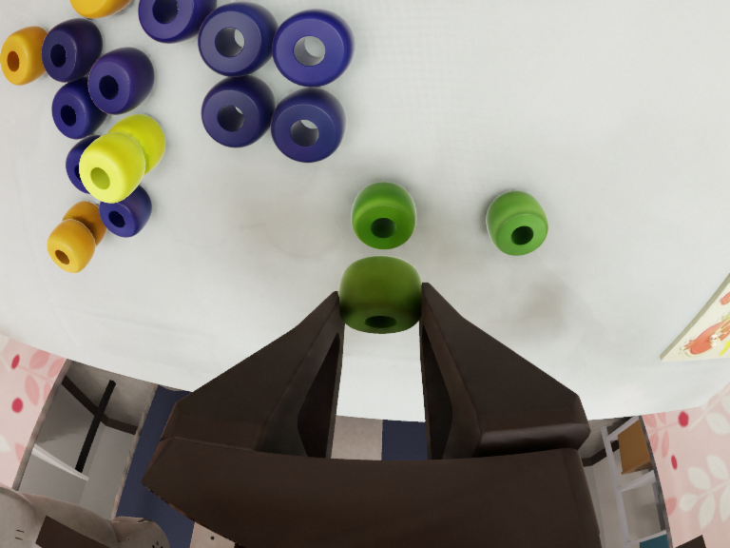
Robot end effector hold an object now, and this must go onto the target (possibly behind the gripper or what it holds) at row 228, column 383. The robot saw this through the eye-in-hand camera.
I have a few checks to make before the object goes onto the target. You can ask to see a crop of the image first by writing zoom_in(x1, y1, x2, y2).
zoom_in(280, 170, 480, 370)
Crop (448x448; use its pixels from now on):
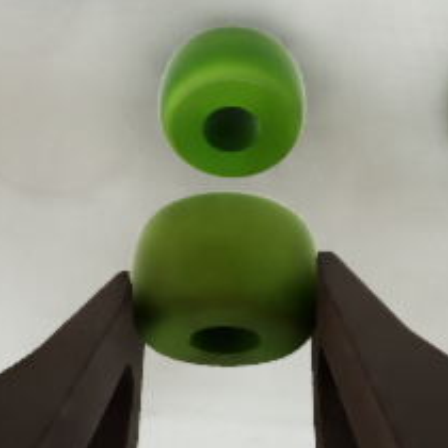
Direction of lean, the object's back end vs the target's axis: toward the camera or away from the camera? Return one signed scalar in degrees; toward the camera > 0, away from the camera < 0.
-17
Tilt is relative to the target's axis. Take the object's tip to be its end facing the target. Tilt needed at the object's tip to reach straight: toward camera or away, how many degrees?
Away, 17°
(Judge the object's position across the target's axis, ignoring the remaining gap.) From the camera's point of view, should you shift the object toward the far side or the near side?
The far side
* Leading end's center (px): (225, 229)
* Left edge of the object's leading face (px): (142, 228)
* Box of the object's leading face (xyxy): [142, 185, 309, 266]
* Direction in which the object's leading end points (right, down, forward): [0.03, -0.88, 0.48]
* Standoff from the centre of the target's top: 31.4 mm
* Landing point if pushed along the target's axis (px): (229, 111)
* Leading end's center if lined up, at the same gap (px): (228, 249)
